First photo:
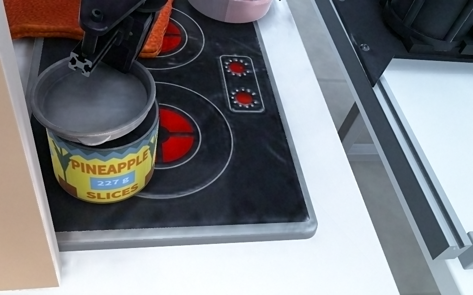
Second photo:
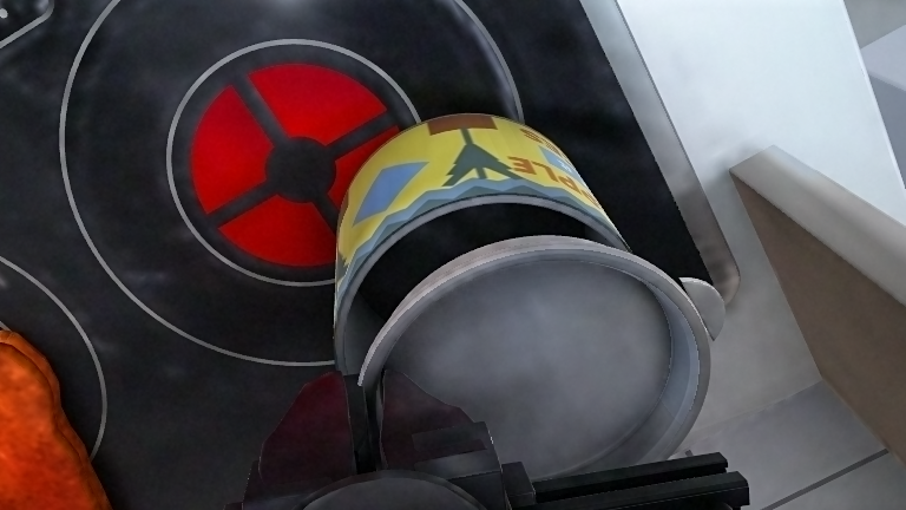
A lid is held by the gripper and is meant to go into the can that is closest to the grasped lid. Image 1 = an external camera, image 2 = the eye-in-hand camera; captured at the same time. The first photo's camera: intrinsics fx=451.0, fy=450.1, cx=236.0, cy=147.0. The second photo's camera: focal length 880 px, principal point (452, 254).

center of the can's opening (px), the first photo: (103, 107)
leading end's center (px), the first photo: (96, 103)
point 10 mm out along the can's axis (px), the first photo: (103, 95)
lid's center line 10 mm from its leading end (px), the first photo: (93, 89)
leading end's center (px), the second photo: (526, 367)
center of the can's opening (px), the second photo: (496, 343)
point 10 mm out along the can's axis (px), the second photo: (504, 371)
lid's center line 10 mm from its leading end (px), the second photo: (537, 402)
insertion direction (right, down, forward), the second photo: [-0.10, -0.42, 0.90]
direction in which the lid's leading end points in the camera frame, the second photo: [-0.14, -0.52, 0.84]
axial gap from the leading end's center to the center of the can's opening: 7.2 mm
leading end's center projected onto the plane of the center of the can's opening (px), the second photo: (519, 348)
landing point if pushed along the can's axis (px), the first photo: (97, 112)
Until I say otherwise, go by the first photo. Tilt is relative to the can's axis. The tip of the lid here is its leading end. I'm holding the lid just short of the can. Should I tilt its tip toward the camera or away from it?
Away from the camera.
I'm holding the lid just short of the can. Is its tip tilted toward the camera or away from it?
Toward the camera.
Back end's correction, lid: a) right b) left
a
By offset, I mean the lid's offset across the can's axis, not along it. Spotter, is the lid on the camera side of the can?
Yes
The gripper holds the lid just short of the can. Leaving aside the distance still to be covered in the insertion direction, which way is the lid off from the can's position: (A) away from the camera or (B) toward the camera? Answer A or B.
B
